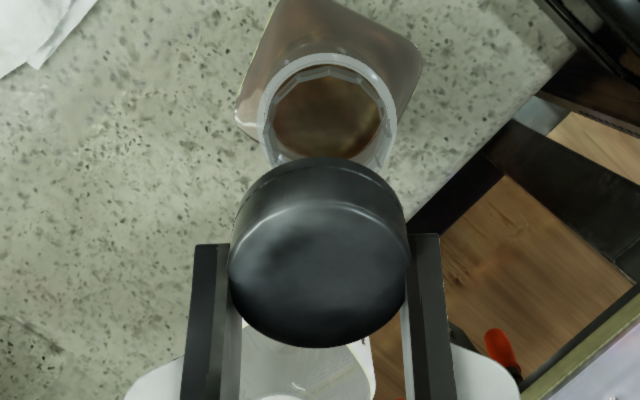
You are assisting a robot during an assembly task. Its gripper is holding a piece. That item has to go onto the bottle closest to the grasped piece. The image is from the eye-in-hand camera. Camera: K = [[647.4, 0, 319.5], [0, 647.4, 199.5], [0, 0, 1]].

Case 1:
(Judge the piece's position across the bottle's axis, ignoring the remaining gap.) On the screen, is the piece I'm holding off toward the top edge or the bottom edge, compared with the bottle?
bottom

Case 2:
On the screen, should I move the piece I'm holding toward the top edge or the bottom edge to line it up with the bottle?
top

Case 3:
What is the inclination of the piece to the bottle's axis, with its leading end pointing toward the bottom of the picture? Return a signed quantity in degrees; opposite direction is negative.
-14.9

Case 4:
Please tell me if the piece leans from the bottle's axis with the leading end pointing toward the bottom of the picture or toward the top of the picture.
up

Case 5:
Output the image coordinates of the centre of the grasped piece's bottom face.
(319, 231)

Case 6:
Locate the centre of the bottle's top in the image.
(327, 135)

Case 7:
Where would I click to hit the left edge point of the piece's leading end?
(232, 230)

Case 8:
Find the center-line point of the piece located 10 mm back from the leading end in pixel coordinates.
(318, 257)

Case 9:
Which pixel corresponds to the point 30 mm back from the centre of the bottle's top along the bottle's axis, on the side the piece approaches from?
(327, 162)

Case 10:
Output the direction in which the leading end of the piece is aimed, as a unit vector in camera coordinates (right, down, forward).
[0.01, -0.52, 0.85]

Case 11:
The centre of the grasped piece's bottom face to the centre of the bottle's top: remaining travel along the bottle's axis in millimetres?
Unclear when looking along the axis: probably 17 to 35 mm. A look from the side would help.

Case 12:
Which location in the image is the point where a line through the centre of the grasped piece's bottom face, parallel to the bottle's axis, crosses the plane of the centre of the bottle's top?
(320, 198)
